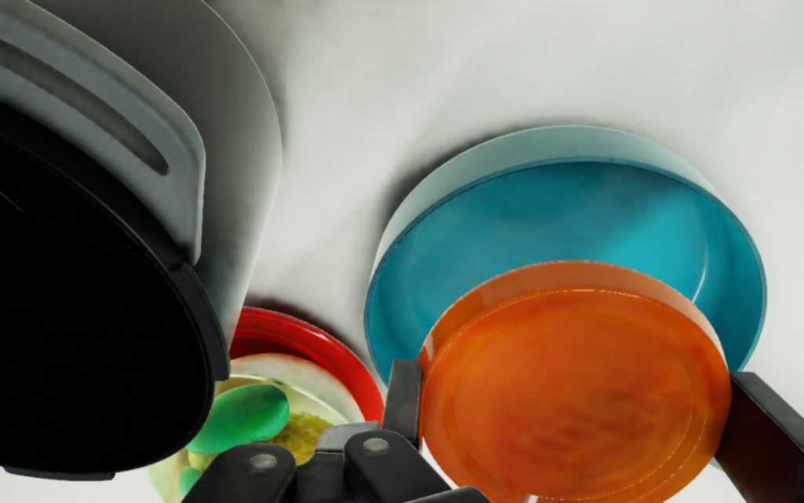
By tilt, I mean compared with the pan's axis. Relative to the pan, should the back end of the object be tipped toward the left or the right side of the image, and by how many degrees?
Toward the left side, 2 degrees
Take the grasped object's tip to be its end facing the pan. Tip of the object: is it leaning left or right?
Left.
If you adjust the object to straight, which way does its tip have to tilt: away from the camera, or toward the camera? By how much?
Toward the camera, 4 degrees
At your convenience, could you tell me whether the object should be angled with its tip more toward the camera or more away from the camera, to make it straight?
Toward
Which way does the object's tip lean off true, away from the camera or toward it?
Away
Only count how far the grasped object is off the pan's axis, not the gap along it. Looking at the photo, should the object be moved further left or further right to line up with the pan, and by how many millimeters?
Further right, 1 mm
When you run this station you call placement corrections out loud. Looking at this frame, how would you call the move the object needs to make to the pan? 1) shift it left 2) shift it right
2
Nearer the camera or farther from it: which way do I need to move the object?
Farther from it.
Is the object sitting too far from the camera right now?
No
